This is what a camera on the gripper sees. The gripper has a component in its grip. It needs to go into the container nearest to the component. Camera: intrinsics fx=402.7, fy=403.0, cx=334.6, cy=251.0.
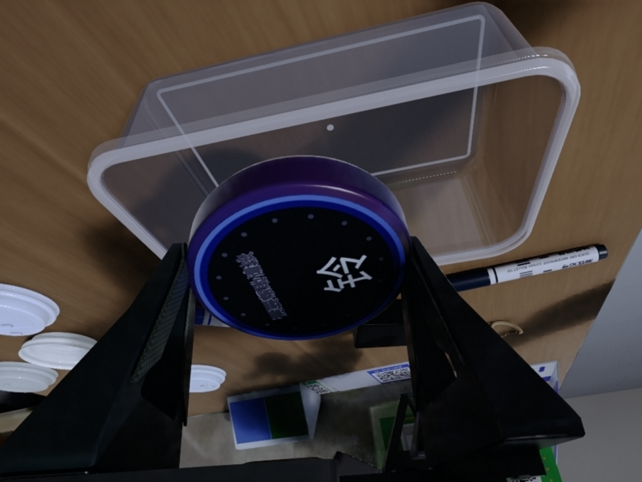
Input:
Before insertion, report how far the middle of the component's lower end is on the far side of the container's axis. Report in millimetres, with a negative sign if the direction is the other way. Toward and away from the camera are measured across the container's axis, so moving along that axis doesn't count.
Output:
-23.2
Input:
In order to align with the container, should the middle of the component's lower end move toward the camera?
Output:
No
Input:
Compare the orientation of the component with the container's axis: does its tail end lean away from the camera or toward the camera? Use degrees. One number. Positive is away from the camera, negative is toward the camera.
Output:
-15
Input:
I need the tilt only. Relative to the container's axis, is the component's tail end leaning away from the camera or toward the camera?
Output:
Toward
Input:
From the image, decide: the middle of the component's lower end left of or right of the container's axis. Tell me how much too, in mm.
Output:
17.7 mm left
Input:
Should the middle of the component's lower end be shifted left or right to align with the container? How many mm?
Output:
17.7 mm right
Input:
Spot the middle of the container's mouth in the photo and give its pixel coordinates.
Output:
(339, 219)
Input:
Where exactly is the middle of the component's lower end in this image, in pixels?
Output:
(300, 241)
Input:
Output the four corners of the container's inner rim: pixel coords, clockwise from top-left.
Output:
(74, 172), (585, 63), (520, 250), (209, 301)
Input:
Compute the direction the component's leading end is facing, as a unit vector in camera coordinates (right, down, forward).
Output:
[-0.09, -0.66, 0.75]
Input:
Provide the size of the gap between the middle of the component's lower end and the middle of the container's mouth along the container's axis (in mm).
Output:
28.1
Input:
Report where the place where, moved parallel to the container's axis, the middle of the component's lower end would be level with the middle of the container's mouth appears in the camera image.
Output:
(298, 188)
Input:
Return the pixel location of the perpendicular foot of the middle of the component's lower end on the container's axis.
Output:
(344, 268)
